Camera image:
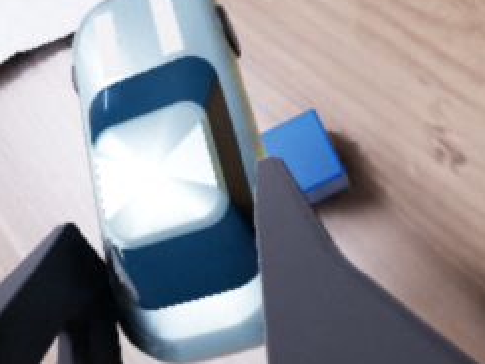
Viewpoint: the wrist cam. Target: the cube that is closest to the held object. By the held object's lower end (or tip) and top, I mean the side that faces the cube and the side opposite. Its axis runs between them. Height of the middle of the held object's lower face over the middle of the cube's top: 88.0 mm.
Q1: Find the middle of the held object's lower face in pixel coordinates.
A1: (187, 165)

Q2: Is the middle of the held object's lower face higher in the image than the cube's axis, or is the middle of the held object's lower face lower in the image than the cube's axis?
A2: Lower

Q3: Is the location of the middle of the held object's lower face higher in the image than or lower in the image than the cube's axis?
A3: Lower

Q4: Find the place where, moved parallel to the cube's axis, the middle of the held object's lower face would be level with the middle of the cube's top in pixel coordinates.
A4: (274, 220)

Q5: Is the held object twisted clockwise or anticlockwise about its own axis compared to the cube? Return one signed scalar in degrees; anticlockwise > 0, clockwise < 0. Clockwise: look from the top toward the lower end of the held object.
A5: -7

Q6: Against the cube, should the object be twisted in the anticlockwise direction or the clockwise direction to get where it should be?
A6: anticlockwise

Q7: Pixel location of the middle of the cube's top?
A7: (295, 156)

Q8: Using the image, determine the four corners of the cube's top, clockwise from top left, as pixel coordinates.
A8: (245, 140), (313, 105), (347, 171), (275, 207)

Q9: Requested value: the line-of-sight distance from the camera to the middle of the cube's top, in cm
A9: 19.9 cm

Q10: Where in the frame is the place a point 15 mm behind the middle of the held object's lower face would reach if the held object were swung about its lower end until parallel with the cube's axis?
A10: (158, 146)

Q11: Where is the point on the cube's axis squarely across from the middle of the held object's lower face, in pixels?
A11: (224, 57)

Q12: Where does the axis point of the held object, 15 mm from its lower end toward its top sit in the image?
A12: (158, 142)
